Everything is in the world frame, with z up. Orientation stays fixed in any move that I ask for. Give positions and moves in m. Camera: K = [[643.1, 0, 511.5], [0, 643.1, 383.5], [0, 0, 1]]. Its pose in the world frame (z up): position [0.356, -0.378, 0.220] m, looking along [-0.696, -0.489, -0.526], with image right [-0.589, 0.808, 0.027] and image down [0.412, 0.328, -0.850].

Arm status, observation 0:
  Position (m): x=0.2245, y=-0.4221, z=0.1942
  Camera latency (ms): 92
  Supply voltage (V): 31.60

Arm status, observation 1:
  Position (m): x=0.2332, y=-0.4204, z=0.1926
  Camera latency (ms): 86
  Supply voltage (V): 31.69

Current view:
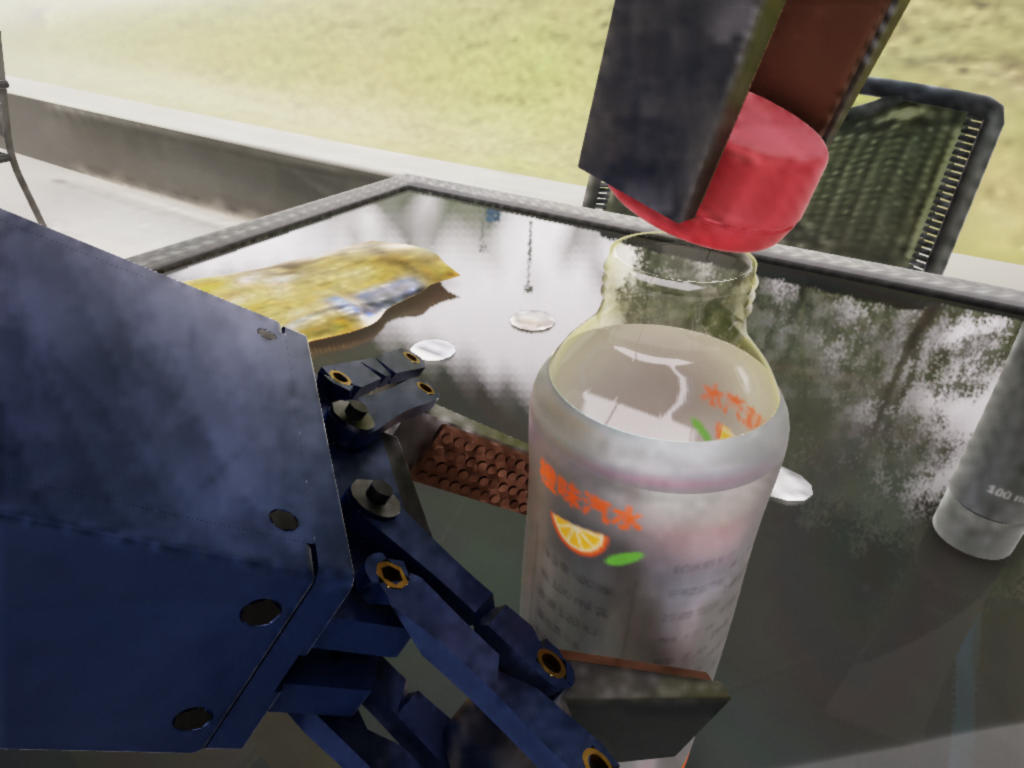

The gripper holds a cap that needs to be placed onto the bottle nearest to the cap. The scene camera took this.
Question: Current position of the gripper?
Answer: x=0.2332, y=-0.4204, z=0.1926
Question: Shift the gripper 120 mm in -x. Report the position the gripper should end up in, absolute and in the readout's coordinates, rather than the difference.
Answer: x=0.1132, y=-0.4204, z=0.1926
